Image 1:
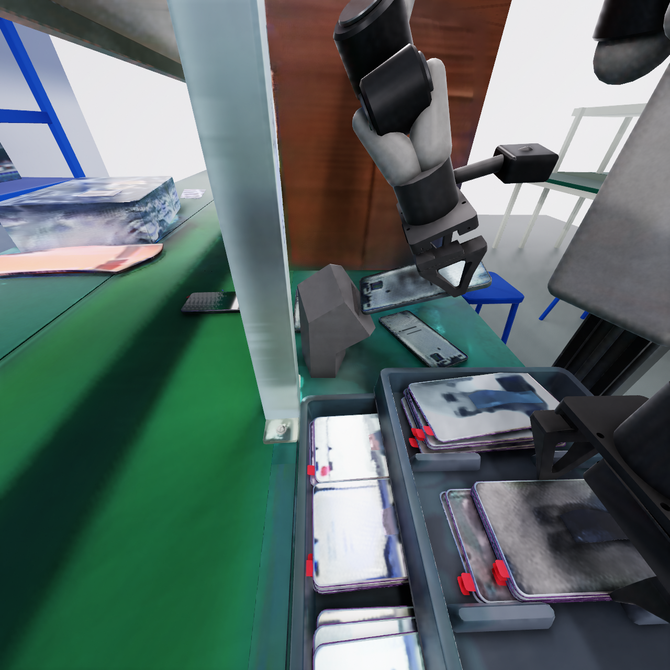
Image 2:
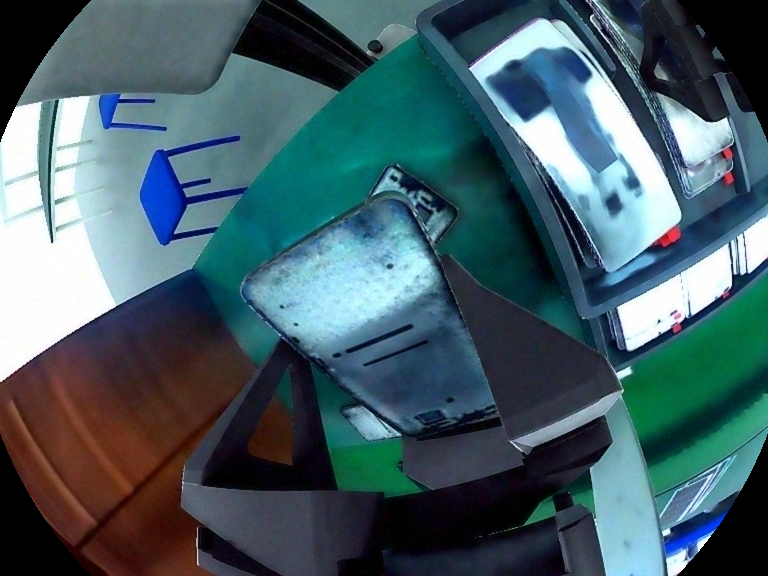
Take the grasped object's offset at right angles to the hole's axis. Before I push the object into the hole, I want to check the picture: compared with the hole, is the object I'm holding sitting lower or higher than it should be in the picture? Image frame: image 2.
higher
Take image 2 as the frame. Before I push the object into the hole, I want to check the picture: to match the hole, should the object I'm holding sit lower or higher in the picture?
lower
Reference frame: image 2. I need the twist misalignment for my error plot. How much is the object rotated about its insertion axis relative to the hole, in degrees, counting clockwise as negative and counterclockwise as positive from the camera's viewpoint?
9°
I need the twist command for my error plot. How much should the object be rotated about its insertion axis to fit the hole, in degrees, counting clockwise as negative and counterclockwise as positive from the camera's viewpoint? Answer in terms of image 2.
-9°
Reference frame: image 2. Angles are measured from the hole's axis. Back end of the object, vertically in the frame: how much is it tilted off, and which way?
16°, up
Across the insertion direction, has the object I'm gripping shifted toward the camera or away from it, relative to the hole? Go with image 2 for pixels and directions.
It has shifted away from the camera.
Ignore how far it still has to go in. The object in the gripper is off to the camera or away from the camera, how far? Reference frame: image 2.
Away from the camera, 2 mm.
